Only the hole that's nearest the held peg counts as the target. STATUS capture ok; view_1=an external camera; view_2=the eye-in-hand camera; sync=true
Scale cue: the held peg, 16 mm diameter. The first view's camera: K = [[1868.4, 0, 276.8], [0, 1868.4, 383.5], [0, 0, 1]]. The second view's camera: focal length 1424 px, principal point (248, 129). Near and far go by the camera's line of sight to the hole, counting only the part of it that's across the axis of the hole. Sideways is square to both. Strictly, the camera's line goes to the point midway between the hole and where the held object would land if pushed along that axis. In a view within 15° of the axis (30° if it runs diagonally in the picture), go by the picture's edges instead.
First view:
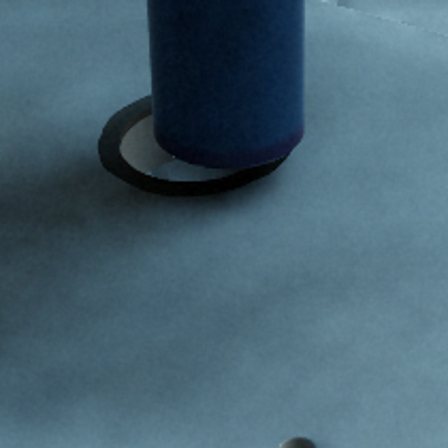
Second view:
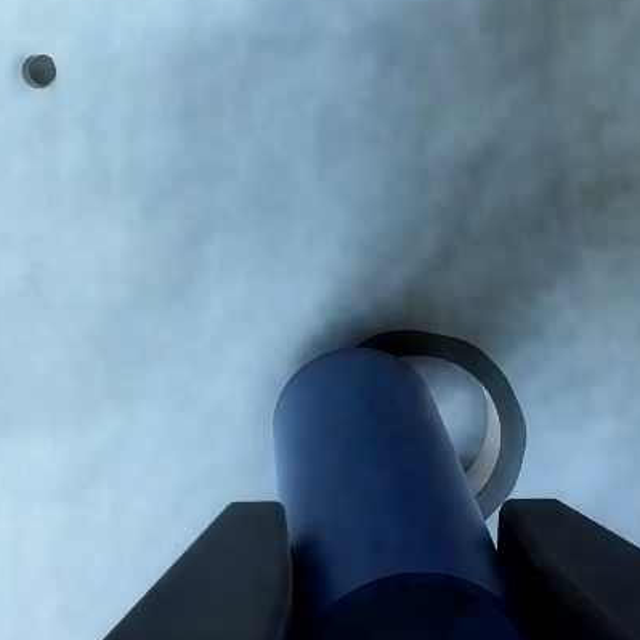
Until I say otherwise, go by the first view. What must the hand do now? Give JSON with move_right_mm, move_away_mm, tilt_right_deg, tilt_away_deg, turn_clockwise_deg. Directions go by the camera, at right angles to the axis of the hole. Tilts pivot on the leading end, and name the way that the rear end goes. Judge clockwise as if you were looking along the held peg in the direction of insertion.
{"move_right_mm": -3.6, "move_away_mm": 6.0, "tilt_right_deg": -3, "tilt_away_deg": -3, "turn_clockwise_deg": 0}
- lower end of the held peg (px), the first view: (229, 133)
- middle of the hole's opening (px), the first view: (196, 137)
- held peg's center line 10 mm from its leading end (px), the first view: (227, 48)
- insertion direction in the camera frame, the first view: [0.05, 0.76, 0.65]
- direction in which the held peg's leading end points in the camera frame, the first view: [0.01, 0.80, 0.60]
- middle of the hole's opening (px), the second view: (416, 440)
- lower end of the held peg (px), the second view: (355, 425)
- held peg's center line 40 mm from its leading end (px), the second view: (402, 626)
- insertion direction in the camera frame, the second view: [-0.01, -0.06, 1.00]
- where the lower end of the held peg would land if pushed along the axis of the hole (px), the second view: (351, 414)
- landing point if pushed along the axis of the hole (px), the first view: (231, 165)
